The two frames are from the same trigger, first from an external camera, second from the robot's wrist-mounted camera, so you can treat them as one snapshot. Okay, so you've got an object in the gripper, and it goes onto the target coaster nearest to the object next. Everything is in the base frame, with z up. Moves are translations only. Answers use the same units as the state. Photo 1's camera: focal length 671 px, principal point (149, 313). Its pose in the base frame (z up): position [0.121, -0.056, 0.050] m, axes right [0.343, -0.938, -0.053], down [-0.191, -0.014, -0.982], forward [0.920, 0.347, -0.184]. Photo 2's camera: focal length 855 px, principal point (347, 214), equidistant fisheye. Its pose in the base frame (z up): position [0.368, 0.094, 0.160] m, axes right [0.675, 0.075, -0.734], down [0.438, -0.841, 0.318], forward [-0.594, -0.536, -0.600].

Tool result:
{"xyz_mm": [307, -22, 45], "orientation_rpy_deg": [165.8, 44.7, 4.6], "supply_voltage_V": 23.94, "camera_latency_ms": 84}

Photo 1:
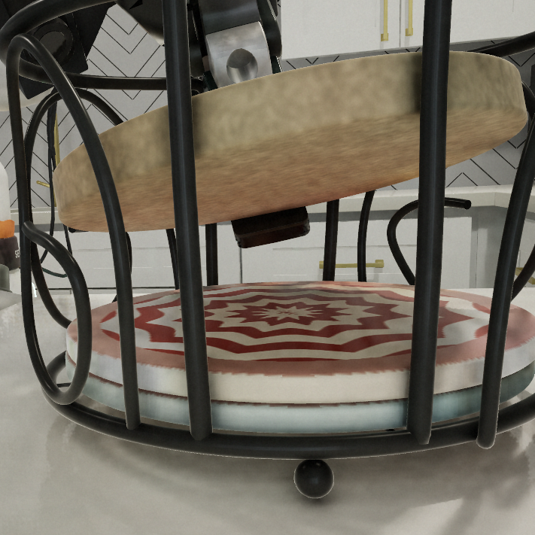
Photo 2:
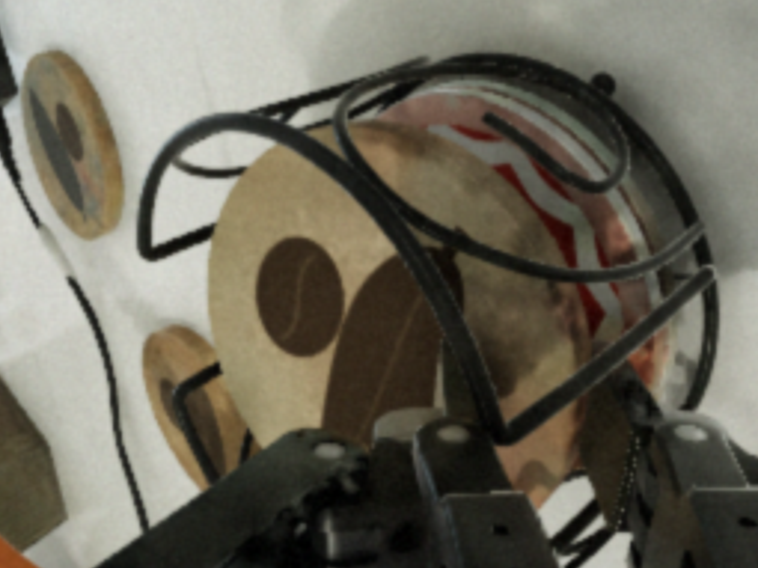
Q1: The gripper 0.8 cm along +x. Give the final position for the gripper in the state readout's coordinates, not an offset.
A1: [315, -22, 45]

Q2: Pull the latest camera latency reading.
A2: 84 ms
